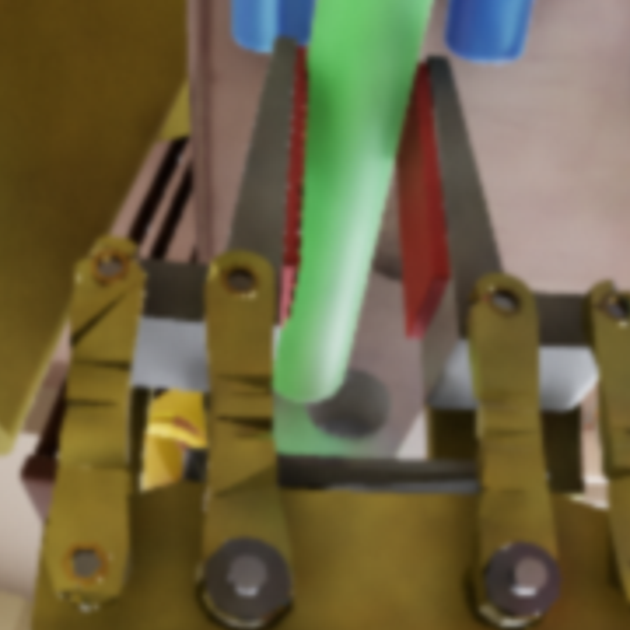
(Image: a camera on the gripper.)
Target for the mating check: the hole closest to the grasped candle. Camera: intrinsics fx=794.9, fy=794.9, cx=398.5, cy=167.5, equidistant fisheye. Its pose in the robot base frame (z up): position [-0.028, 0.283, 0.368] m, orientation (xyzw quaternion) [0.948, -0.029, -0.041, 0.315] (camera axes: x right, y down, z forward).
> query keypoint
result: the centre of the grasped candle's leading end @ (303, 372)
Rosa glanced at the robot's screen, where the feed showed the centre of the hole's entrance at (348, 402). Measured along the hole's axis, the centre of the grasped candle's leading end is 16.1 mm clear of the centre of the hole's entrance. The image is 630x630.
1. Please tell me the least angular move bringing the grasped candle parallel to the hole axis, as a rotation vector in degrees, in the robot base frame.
[2, 0, 5]
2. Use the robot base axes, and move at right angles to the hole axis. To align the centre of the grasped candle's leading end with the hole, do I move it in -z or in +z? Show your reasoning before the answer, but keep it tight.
Move right ≈ 13.7 mm, along [0.98, -0.18, -0.08]
Move away from the camera ≈ 1.7 mm, along [-0.08, 0.01, -1.00]
z: 13.7 × -0.08 + 1.7 × -1.0 = -2.8 mm
Answer: -z
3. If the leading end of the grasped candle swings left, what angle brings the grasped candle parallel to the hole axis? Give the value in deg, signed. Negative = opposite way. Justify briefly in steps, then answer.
Leading end at (303, 372)
50 mm back along its center line: (326, 245)
If it were straight, that would be at (307, 247)
The difference has a component of 19.3 px right
At about 4.06 px/mm, that's 19.3 / 4.06 = 4.8 mm
Its back end leans asin(4.8 / 50) = 6° that way, so its leading end points left
Answer: -6
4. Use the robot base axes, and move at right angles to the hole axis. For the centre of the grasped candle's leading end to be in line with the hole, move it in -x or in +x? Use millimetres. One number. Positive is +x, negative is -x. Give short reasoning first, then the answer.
Move right ≈ 13.7 mm, along [0.98, -0.18, -0.08]
Move away from the camera ≈ 1.7 mm, along [-0.08, 0.01, -1.00]
x: 13.7 × 0.98 + 1.7 × -0.08 = 13.3 mm
Answer: +13.3
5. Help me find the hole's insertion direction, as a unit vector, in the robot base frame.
[-0.18, -0.98, 0.00]
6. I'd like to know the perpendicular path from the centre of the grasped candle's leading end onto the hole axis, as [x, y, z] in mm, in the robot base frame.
[13.3, -2.4, -2.7]
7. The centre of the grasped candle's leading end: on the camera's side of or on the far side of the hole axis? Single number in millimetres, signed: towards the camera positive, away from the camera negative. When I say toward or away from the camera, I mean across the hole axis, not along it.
+1.7
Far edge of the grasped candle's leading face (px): (306, 343)
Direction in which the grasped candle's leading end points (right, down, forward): [-0.19, 0.80, 0.57]
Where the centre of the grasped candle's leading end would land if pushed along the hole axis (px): (303, 404)
